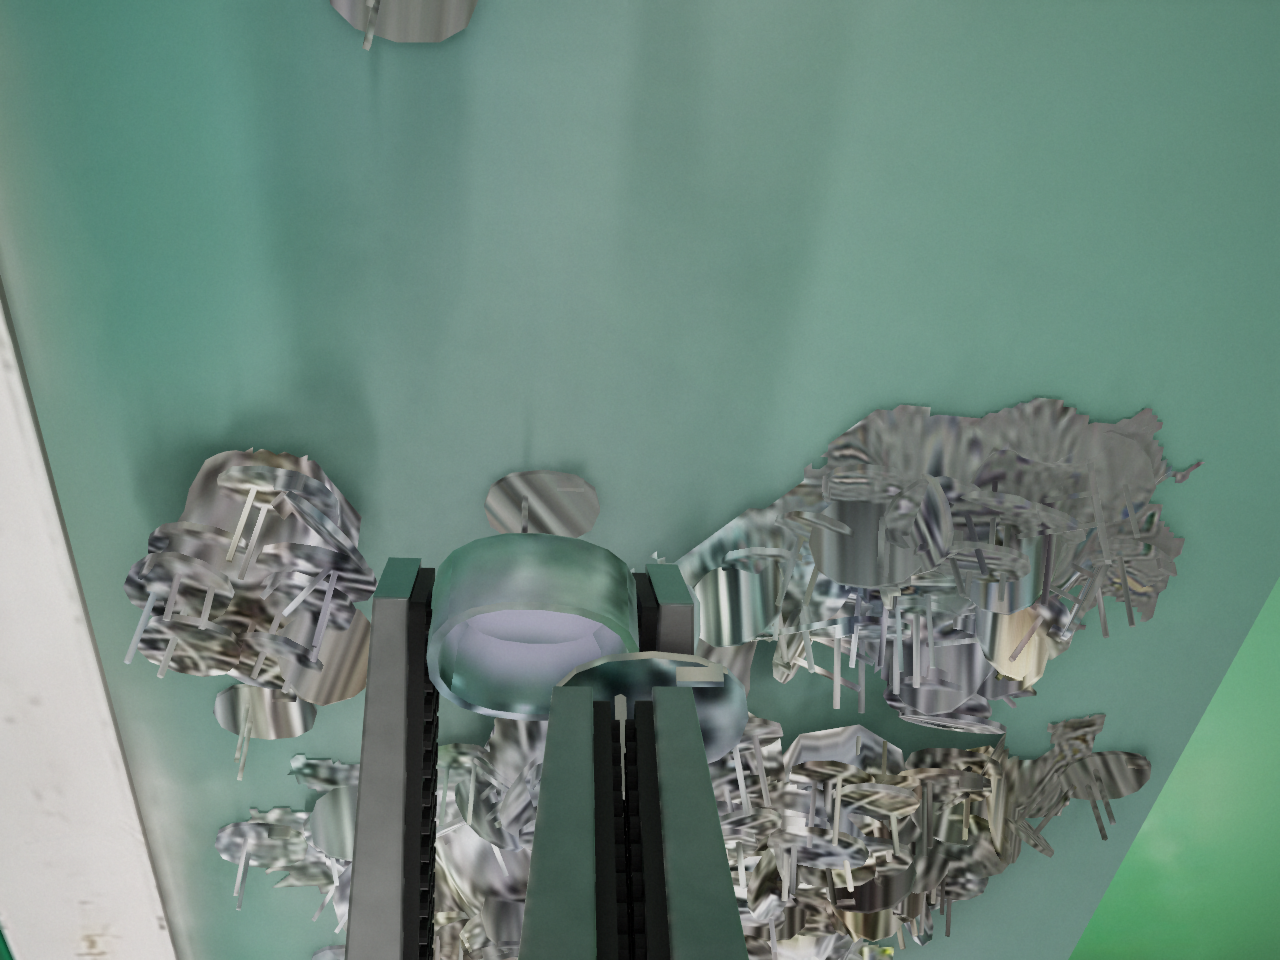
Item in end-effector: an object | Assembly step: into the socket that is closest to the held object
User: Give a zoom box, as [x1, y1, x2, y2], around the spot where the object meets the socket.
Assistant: [400, 350, 1010, 960]
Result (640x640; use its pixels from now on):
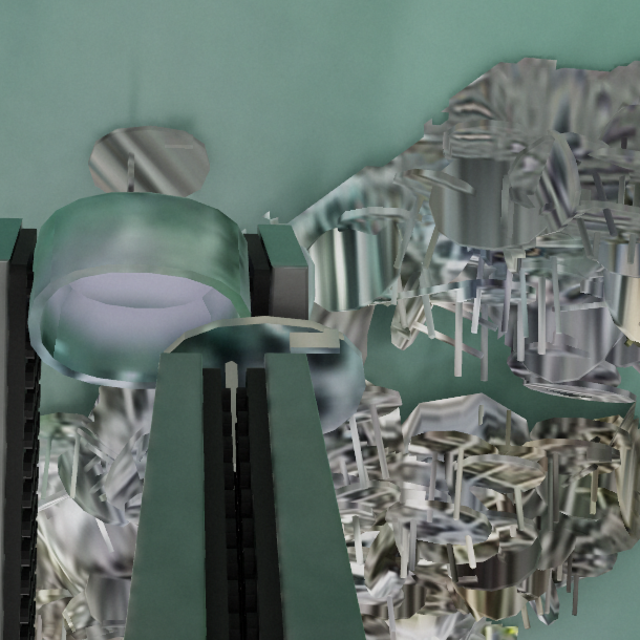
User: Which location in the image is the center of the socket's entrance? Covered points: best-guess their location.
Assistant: [139, 329]
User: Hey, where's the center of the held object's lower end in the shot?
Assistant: [261, 378]
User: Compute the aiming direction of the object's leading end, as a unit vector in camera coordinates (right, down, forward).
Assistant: [-0.03, -0.61, 0.79]
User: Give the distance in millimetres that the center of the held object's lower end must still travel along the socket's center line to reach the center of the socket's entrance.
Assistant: 10 mm
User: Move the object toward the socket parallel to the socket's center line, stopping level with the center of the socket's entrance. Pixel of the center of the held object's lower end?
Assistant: [257, 312]
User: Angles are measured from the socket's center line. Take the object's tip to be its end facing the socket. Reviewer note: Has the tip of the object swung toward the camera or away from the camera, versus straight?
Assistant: The tip has swung 5° away from the camera.
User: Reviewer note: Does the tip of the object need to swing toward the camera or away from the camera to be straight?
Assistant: The tip needs to swing 5° toward the camera.
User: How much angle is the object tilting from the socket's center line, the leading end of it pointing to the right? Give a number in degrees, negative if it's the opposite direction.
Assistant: 1
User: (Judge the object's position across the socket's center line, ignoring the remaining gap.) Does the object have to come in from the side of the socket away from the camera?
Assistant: No
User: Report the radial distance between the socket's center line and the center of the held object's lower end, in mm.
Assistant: 14 mm
